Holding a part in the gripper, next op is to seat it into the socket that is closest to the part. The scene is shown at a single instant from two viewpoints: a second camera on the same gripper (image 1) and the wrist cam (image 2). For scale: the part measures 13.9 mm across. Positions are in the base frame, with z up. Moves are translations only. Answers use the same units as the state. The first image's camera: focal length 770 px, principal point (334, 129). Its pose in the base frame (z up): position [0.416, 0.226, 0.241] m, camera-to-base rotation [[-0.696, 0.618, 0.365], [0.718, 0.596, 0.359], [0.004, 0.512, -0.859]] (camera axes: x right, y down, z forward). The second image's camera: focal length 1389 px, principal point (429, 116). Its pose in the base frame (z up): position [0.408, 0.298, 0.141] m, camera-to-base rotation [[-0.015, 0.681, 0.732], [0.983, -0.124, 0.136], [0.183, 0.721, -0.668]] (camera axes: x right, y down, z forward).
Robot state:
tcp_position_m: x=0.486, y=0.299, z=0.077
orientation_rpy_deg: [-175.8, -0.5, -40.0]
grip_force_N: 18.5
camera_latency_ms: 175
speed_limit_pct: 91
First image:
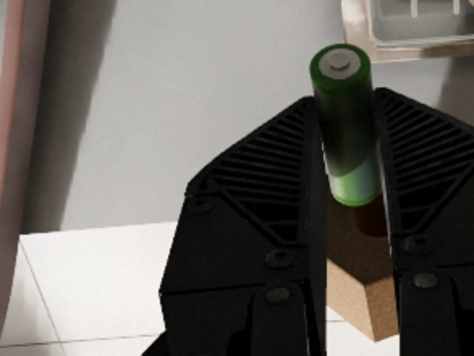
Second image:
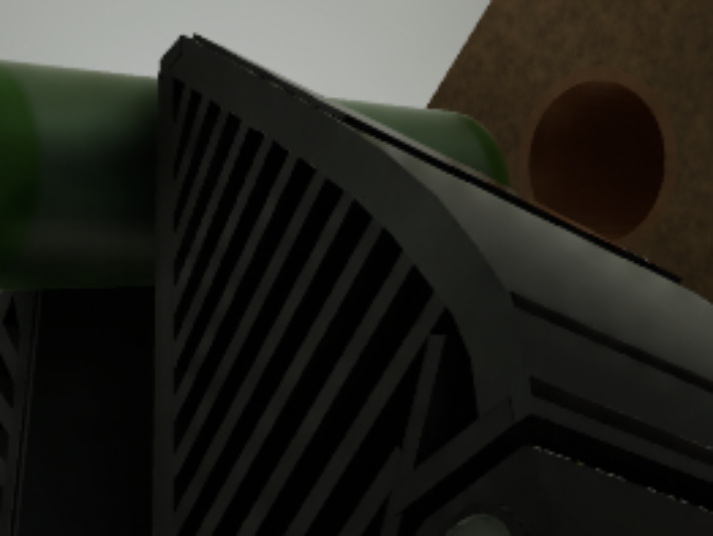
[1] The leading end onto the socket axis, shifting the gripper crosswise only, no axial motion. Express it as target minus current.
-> x=-0.004, y=0.003, z=-0.001
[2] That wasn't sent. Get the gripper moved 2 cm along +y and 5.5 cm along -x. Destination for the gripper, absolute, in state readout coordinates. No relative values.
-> x=0.431, y=0.319, z=0.077
